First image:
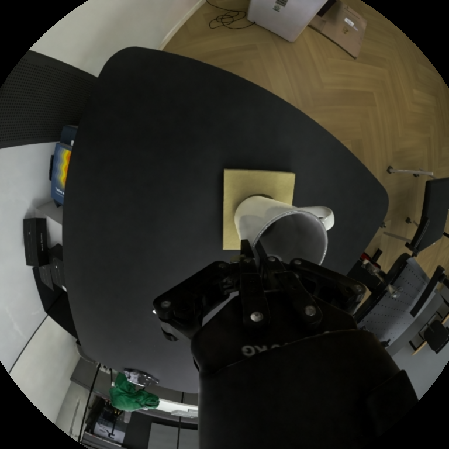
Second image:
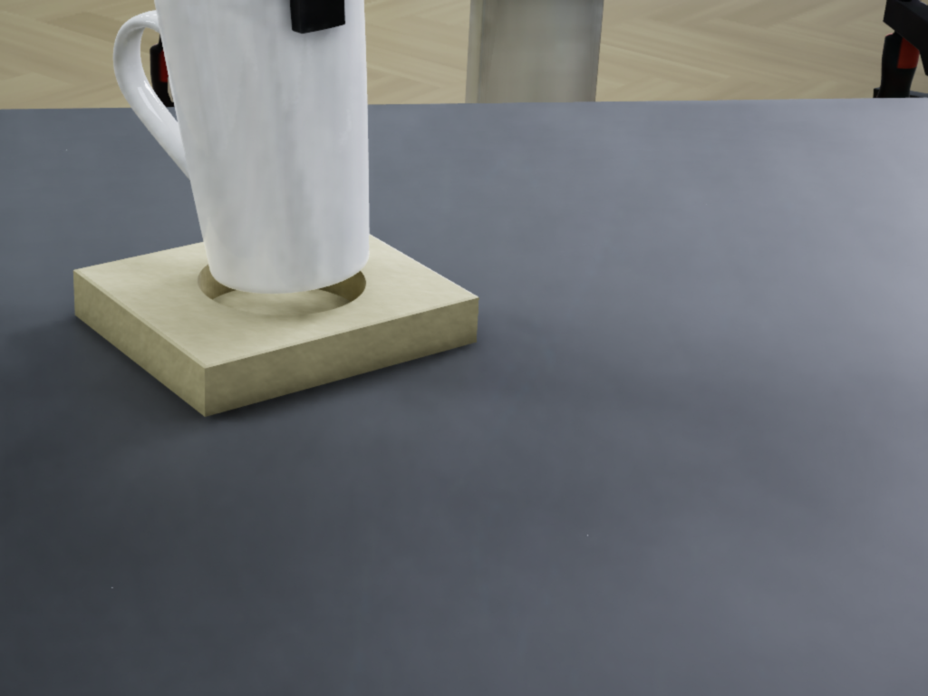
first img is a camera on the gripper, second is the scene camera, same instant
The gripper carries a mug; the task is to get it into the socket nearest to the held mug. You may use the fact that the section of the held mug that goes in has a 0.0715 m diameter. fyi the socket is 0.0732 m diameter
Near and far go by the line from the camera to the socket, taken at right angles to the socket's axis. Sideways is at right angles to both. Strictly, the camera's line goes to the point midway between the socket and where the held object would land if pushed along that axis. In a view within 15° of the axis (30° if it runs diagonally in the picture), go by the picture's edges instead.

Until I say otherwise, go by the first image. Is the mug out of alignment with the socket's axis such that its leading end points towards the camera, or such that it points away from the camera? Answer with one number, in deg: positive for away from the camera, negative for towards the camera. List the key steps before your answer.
If it were straight, the mug would be seen about 23° from end-on
It's seen about 22° from end-on
Its tail end leans 23 - 22 = 1° towards the camera, so its leading end points away from the camera
Answer: 1

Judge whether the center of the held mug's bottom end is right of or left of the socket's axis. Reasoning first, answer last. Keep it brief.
Leading end at (255, 217), socket at (258, 215)
Gap along the axis ≈ 9.6 mm
Pushed straight in, it lands at (254, 215)
Its miss has a component of 3.3 px left
Scale that way ≈ 0.61 px/mm
Offset = 3.3 / 0.61 = 5.4 mm
Answer: Left

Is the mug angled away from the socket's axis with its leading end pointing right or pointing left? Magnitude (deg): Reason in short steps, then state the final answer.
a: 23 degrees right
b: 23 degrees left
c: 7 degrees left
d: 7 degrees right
Leading end at (255, 217)
50 mm back along its center line: (266, 227)
If it were straight, that would be at (262, 230)
The difference has a component of 4.4 px right
At about 0.76 px/mm, that's 4.4 / 0.76 = 5.8 mm
Its tail end leans asin(5.8 / 50) = 7° that way, so its leading end points left
Answer: c
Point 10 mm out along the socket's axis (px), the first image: (259, 217)
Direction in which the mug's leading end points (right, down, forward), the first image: [-0.11, -0.31, 0.95]
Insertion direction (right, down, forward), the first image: [-0.02, -0.38, 0.92]
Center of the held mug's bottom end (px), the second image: (290, 264)
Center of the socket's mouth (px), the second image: (282, 280)
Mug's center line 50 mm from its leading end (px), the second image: (278, 153)
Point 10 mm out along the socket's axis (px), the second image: (282, 258)
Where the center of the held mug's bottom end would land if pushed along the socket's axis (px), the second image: (290, 285)
